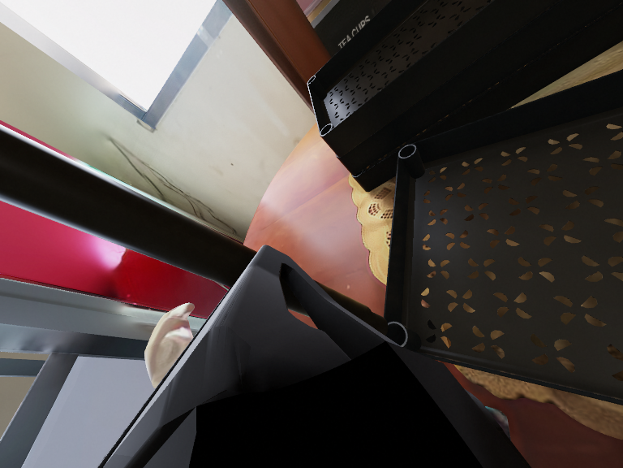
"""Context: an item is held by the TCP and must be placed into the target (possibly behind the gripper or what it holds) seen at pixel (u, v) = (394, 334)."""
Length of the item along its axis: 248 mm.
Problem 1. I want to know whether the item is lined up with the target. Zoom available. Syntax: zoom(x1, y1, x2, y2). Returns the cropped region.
zoom(330, 300, 430, 400)
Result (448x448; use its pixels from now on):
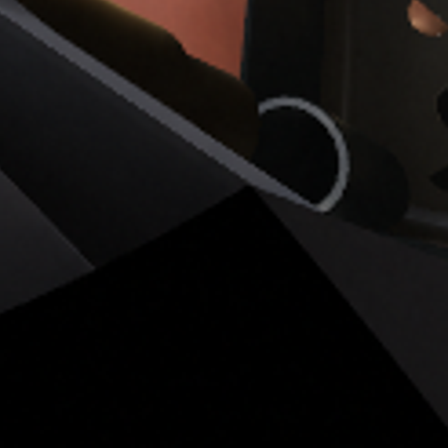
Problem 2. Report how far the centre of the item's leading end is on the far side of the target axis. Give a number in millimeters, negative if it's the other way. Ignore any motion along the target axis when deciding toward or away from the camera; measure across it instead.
0.1
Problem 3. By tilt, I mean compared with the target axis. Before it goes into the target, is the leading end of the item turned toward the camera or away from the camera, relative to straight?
toward
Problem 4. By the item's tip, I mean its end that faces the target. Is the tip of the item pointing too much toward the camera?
Yes
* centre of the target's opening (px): [289, 157]
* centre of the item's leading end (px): [218, 124]
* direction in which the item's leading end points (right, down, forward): [0.74, 0.47, 0.49]
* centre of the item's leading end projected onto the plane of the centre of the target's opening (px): [290, 153]
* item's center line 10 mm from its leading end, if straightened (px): [185, 111]
